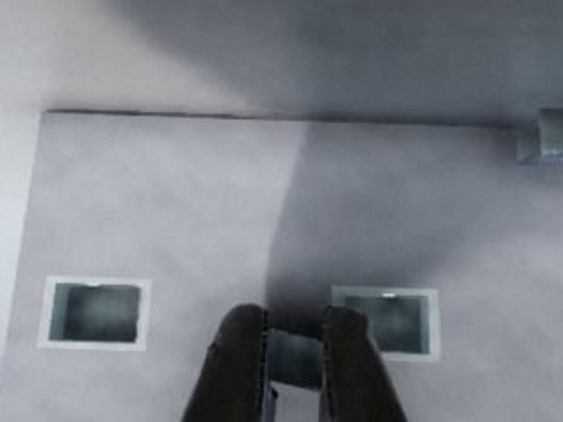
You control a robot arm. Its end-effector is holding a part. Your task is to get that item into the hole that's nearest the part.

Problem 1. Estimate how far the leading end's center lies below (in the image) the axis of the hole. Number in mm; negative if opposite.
4.3
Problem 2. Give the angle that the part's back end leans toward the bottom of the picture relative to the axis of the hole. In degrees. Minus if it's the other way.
0
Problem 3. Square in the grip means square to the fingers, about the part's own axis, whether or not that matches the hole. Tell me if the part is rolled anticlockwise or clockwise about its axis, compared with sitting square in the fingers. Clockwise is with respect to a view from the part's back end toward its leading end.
clockwise
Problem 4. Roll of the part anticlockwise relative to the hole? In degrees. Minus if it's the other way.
-10
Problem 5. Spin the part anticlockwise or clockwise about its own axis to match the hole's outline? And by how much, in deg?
anticlockwise, 10°
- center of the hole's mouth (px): [385, 323]
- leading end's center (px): [291, 359]
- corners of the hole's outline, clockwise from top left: [341, 292], [428, 295], [430, 354], [341, 351]
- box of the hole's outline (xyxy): [341, 292, 430, 354]
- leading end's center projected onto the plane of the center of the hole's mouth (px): [291, 358]
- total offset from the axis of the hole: 13.1 mm
